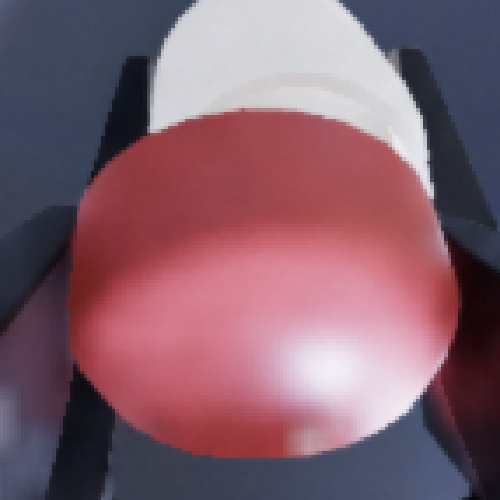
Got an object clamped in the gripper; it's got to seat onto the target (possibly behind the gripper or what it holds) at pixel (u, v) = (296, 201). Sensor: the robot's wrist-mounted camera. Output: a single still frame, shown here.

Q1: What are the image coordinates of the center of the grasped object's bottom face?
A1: (251, 242)
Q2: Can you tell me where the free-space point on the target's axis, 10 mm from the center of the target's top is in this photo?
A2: (305, 234)
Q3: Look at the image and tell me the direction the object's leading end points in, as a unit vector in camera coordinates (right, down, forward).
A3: [0.01, -0.59, 0.80]
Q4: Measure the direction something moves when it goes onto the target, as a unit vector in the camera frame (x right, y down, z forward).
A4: [0.05, -0.19, 0.98]
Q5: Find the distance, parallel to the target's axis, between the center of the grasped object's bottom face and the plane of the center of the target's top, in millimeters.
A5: 9.7 mm
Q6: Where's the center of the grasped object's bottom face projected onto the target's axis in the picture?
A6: (304, 233)
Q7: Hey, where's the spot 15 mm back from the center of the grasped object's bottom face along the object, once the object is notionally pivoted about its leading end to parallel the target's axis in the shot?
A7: (259, 305)
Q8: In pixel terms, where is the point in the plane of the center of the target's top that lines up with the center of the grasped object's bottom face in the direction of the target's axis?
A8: (247, 210)
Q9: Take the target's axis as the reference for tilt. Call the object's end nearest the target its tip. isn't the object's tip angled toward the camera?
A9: yes
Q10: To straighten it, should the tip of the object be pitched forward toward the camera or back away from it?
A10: The tip should be pitched back away from the camera.
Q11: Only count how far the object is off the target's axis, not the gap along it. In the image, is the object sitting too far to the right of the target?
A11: No
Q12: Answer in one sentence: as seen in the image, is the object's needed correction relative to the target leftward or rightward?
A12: Its needed correction is rightward.
